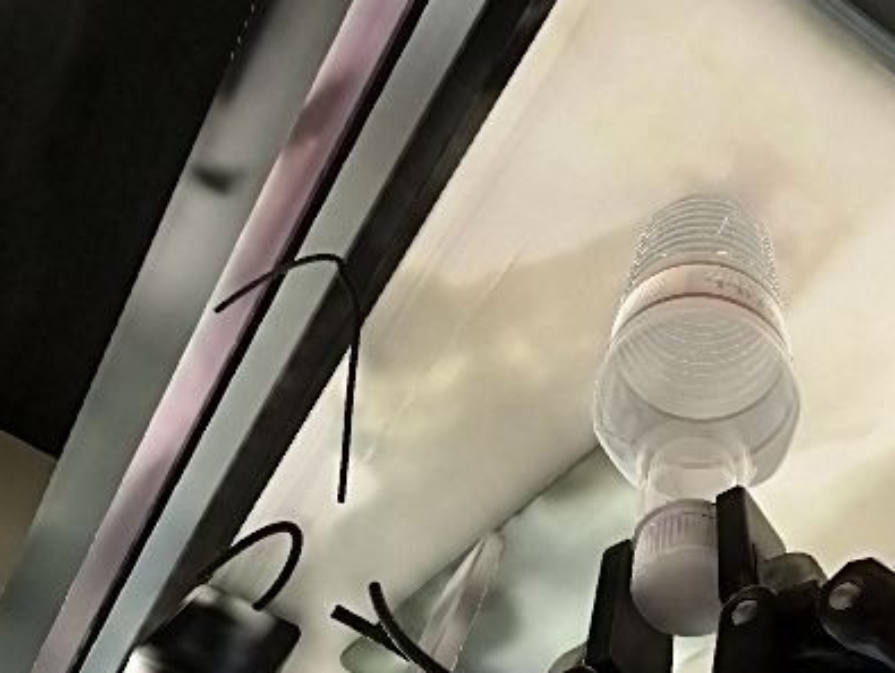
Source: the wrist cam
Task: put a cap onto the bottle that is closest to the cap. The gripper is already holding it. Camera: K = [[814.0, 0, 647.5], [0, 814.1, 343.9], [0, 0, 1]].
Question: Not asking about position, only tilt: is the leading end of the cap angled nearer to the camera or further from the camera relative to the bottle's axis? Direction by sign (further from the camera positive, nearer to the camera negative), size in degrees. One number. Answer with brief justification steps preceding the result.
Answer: If it were straight, the cap would be seen about 39° from end-on
It's seen about 39° from end-on
Its rear end leans 39 - 39 = 0°
Final answer: 0
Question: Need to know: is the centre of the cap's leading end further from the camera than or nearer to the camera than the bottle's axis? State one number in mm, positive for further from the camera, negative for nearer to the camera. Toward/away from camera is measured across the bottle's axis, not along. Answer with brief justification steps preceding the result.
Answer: Leading end at [690, 545], bottle at [690, 505]
Gap along the axis ≈ 10.4 mm
Pushed straight on, it lands at [691, 517]
Its miss has a component of 12.6 px further from the camera
Scale that way ≈ 3.39 px/mm
Offset = 12.6 / 3.39 = 3.7 mm
Final answer: 3.7
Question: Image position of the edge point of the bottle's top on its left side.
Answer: [644, 502]
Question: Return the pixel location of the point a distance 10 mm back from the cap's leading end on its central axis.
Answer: [689, 574]
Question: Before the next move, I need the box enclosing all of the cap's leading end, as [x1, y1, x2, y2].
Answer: [631, 496, 749, 591]
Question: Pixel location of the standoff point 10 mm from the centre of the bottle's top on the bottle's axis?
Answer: [689, 531]
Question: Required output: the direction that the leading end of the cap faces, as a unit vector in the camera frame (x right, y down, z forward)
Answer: [0.05, -0.43, 0.90]
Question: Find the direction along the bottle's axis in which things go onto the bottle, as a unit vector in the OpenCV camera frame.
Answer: [0.08, -0.42, 0.90]
